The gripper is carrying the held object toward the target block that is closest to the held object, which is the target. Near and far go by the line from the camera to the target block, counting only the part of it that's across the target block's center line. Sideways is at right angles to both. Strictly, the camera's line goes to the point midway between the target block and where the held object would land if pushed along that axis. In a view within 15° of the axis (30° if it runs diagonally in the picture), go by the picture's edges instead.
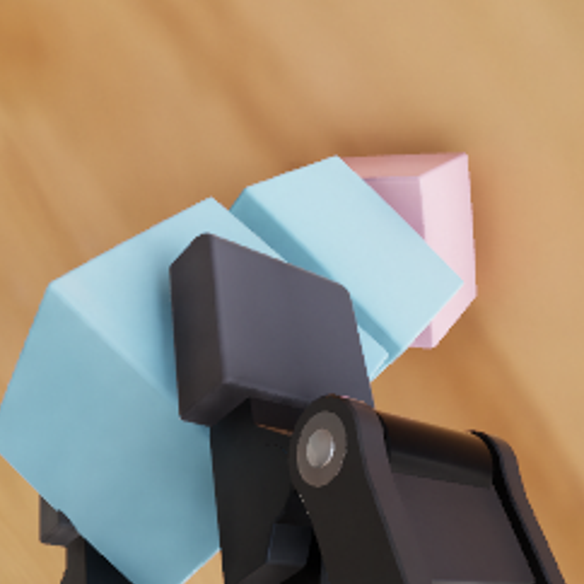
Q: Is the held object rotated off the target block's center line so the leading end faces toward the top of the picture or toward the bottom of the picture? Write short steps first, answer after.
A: Leading end at [244, 345]
30 mm back along its center line: [106, 465]
If it were straight, that would be at [98, 447]
The difference has a component of 19.7 px toward the bottom of the picture
At about 9.36 px/mm, that's 19.7 / 9.36 = 2.1 mm
Its tail end leans asin(2.1 / 30) = 4° that way, so its leading end points toward the top of the picture
So: up
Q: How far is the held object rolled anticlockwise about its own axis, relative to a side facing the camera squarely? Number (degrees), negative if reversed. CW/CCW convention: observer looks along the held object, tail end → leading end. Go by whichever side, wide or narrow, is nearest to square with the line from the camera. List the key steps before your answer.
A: Across its leading end, its midline runs from [164, 273] to [326, 419]
Square to the camera, that would run from [172, 262] to [316, 427]
So it's rolled about 9° anticlockwise
So: +9
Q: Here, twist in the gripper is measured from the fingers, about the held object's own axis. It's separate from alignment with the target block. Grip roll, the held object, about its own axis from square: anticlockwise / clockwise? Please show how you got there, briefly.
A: Across its leading end, its midline runs from [164, 273] to [326, 419]
Square in the fingers, that would run from [171, 263] to [317, 427]
So it's rolled about 8° anticlockwise
So: anticlockwise
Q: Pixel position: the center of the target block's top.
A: [262, 335]
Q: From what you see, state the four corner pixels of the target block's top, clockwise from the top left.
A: [243, 184], [406, 348], [278, 467], [144, 325]
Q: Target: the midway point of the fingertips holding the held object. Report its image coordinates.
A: [176, 389]
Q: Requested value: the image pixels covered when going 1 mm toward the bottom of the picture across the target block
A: 7.1
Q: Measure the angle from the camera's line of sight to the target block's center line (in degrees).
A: 37 deg
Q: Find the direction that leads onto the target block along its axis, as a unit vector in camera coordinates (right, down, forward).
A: [0.52, -0.38, 0.76]
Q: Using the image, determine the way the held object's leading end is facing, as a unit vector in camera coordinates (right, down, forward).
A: [0.50, -0.45, 0.74]
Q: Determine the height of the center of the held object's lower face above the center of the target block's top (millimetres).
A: 4.6 mm
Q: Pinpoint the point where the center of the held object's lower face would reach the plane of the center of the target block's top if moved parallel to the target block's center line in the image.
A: [261, 333]
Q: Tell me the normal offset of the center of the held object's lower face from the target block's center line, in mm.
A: 0.4 mm
